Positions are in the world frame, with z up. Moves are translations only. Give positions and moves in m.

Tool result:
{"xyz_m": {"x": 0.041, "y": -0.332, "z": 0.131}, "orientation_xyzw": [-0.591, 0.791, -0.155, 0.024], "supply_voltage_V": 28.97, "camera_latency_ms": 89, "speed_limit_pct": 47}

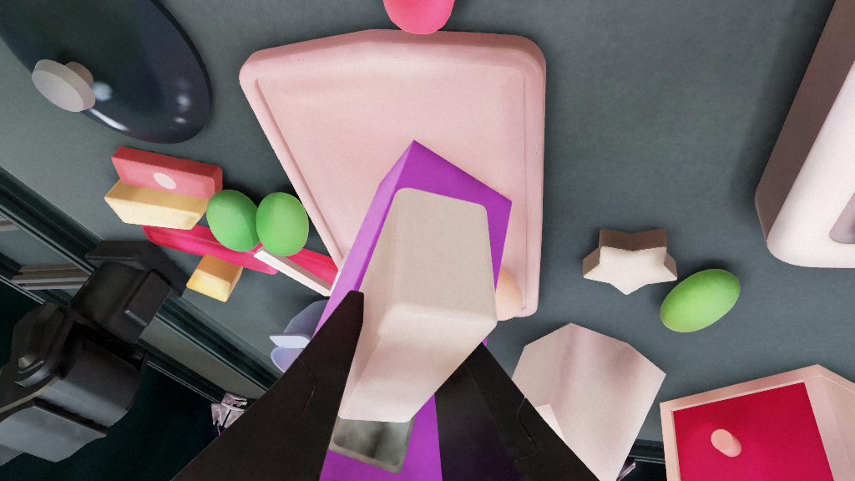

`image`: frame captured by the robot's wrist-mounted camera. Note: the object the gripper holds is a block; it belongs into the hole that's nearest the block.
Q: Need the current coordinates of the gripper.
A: {"x": 0.041, "y": -0.332, "z": 0.131}

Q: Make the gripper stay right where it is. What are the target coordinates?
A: {"x": 0.041, "y": -0.332, "z": 0.131}
